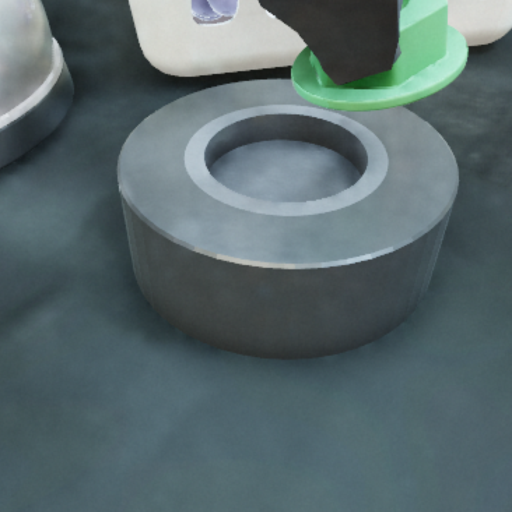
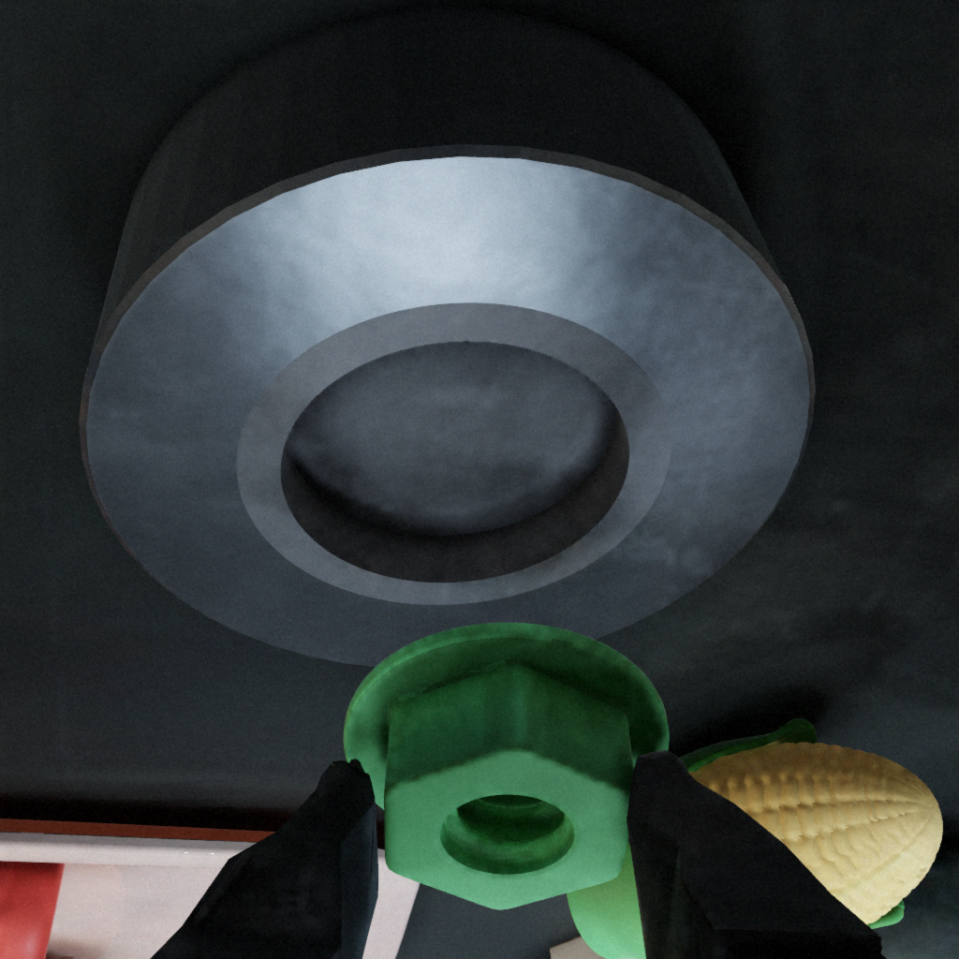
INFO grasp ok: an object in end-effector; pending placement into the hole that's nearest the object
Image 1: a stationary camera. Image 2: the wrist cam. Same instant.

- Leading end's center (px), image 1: [376, 66]
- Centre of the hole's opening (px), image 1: [285, 153]
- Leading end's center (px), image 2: [505, 734]
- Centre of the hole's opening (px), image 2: [457, 476]
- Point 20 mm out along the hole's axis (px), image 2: [472, 628]
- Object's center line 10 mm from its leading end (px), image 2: [506, 814]
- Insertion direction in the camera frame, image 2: [-0.09, -0.73, 0.68]
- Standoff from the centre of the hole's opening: 22.1 mm
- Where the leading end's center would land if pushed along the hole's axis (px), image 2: [486, 571]
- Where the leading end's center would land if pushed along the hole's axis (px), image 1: [361, 161]

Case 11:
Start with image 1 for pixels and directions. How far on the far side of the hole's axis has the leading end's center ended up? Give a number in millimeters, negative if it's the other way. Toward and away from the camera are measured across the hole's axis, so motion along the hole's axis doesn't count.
-0.6

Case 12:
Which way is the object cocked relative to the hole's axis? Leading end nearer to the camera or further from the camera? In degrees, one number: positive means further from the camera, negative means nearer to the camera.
+3

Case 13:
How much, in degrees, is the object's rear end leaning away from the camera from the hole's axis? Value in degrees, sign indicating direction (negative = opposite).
-3

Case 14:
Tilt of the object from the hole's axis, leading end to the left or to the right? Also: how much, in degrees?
Right, 11°

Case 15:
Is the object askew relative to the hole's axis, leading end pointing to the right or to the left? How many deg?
Right, 11°

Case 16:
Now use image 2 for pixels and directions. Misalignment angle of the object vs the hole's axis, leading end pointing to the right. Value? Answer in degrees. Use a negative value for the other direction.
+5

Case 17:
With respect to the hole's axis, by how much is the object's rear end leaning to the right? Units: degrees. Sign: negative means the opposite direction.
-5
